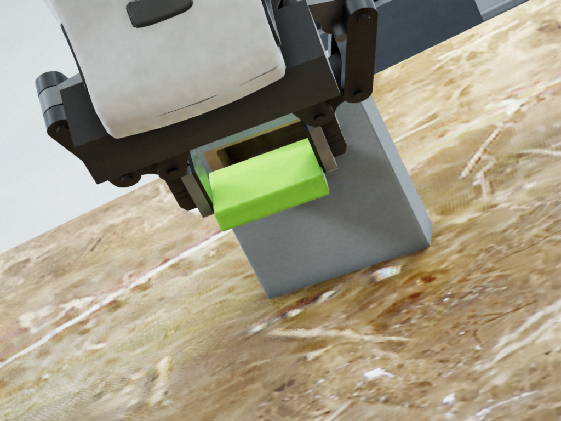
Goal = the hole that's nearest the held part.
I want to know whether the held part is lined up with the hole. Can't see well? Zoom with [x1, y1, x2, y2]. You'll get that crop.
[150, 60, 390, 300]
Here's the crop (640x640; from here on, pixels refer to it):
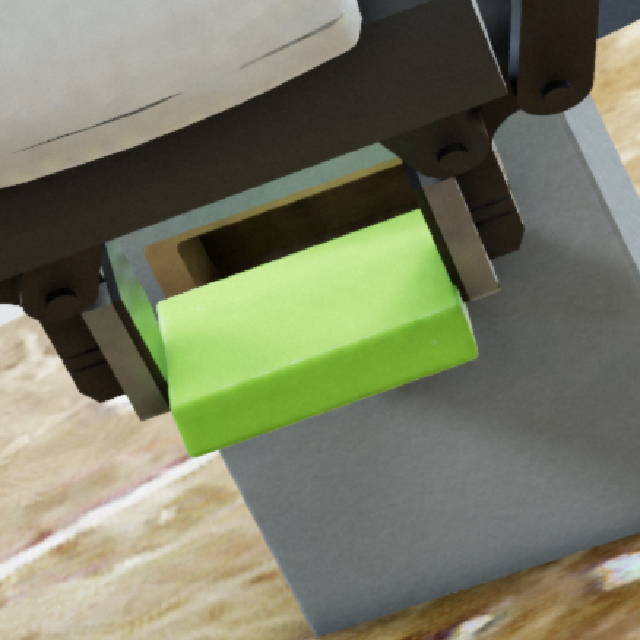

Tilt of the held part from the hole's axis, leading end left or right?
Left

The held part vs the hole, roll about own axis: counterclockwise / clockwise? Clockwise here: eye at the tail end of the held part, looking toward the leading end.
Clockwise

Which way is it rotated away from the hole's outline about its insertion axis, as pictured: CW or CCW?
CW

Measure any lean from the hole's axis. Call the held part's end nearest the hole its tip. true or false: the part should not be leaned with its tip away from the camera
true

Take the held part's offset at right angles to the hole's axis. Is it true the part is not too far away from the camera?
No

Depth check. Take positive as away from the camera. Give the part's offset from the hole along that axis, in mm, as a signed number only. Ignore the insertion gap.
+4

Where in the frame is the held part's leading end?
(303, 277)

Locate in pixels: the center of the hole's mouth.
(327, 225)

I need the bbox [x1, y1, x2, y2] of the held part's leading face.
[154, 201, 453, 353]

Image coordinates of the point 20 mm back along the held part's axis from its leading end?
(311, 320)

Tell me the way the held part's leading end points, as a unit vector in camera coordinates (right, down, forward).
[-0.07, -0.36, 0.93]

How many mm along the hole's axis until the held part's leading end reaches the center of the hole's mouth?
12 mm

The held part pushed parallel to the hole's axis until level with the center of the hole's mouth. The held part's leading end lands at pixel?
(313, 244)

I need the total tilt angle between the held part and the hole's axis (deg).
14
